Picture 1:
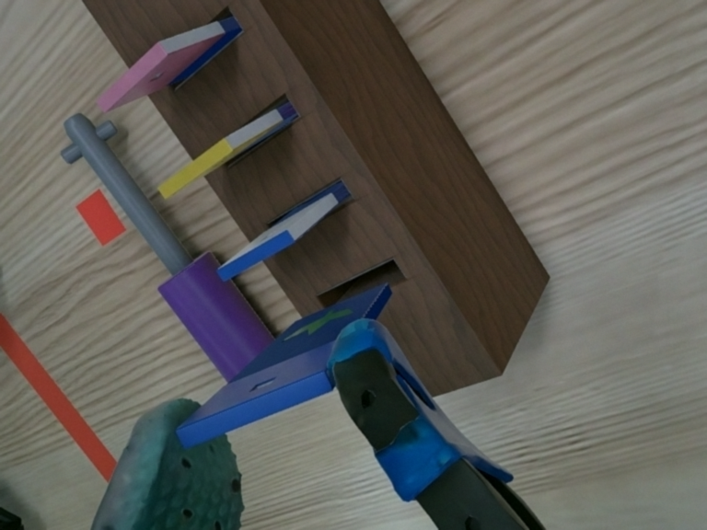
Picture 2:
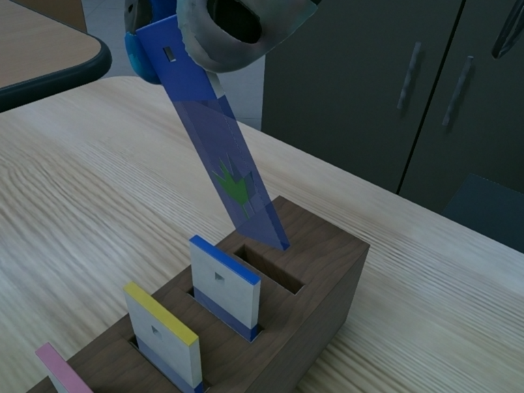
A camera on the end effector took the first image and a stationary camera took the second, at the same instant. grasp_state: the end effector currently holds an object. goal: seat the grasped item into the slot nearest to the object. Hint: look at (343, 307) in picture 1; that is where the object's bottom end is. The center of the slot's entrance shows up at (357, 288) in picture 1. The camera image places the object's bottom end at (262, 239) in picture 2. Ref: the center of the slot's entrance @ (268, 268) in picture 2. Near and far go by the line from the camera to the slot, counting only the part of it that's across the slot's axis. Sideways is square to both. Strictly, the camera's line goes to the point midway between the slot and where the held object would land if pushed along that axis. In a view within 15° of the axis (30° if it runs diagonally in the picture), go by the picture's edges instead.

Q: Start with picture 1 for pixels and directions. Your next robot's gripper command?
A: Tilt the object's tail end 26 degrees to the far side, pivoting on its leading end. Turn it 6 degrees counterclockwise, as seen from its tail end. Shift the object 3.3 mm to the far side. Then guide it straight in.
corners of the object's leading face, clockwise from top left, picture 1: (294, 321), (387, 281), (393, 293), (299, 332)
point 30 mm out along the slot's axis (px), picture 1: (302, 349)
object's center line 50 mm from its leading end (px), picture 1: (294, 363)
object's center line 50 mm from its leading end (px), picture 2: (201, 110)
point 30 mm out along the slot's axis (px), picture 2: (274, 207)
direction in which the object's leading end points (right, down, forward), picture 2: [0.36, 0.81, 0.47]
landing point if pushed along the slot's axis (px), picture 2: (260, 264)
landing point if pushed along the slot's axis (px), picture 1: (365, 282)
